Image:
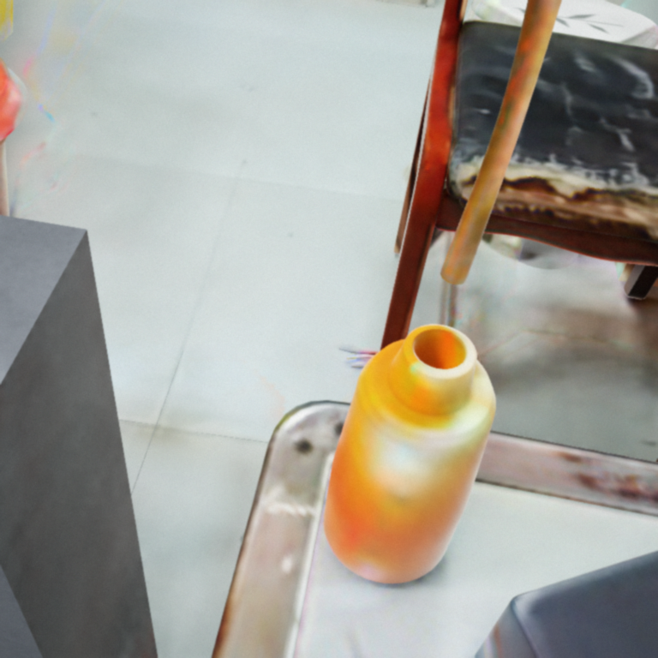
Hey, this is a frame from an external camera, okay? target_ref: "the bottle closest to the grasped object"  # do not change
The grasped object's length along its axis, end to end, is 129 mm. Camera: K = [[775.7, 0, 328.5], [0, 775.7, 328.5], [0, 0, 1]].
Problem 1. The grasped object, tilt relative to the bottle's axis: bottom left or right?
Left

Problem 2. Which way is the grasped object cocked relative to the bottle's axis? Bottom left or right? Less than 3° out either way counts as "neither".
neither

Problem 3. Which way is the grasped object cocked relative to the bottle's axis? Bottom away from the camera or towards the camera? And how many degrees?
Away, 1°

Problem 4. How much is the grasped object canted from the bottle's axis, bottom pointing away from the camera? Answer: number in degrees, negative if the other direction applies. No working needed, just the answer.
1

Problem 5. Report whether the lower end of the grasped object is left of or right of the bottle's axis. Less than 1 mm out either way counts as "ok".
Left

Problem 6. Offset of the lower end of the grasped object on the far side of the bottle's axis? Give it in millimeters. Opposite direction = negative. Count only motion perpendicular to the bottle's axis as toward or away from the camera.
0
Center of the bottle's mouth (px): [440, 349]
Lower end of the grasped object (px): [452, 278]
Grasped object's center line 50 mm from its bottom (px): [510, 103]
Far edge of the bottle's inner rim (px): [445, 331]
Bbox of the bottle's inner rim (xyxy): [414, 330, 466, 369]
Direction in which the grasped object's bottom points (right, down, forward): [-0.12, 0.67, 0.74]
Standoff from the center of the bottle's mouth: 26 mm
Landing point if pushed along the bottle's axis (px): [432, 346]
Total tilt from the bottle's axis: 2°
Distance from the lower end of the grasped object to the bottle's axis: 2 mm
